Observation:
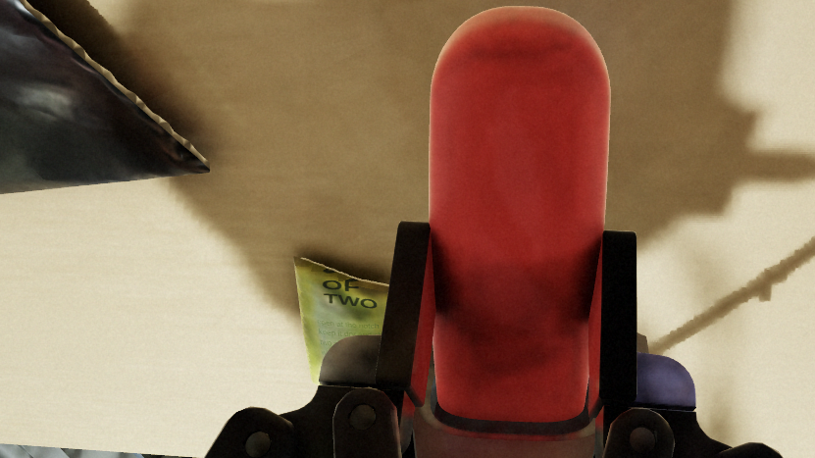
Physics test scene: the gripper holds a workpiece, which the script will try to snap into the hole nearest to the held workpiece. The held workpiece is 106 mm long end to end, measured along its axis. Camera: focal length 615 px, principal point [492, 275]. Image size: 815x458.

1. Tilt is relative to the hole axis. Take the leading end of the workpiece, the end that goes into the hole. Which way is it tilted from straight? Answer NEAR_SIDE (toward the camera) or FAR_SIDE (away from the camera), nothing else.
NEAR_SIDE
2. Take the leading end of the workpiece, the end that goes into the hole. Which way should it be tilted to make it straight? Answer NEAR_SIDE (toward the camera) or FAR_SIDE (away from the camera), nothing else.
FAR_SIDE
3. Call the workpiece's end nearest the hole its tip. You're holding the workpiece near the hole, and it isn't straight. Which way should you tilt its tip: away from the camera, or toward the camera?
away
